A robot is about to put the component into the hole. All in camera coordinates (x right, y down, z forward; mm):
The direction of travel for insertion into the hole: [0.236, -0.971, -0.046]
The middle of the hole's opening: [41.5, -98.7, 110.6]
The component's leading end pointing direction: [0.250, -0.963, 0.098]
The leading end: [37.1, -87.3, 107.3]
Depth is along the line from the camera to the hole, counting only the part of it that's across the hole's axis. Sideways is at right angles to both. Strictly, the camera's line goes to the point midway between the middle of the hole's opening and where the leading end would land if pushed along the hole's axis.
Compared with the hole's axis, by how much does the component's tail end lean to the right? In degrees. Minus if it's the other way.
0

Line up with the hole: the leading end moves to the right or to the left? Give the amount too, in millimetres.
Right, 1.0 mm

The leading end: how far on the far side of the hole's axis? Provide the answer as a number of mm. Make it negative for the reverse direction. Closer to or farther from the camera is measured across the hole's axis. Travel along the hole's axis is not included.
-4.0

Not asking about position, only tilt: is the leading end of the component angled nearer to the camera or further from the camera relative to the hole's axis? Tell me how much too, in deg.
Further, 8 degrees
